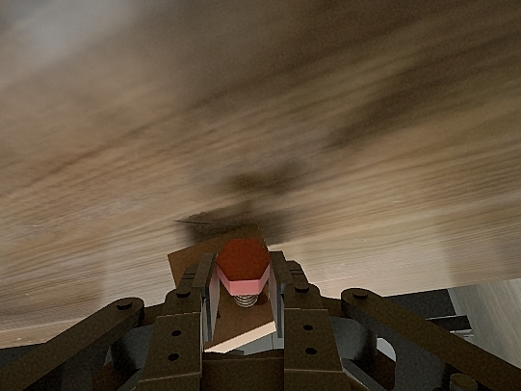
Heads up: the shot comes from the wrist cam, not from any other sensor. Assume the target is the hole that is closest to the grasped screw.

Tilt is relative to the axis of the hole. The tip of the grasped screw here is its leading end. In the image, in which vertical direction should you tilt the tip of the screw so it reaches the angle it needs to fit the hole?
Up
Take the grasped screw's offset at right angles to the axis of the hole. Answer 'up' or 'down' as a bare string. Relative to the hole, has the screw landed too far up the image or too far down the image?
down
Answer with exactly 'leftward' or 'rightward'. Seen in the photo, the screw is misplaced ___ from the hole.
leftward
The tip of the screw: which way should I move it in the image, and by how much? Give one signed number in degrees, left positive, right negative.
2°
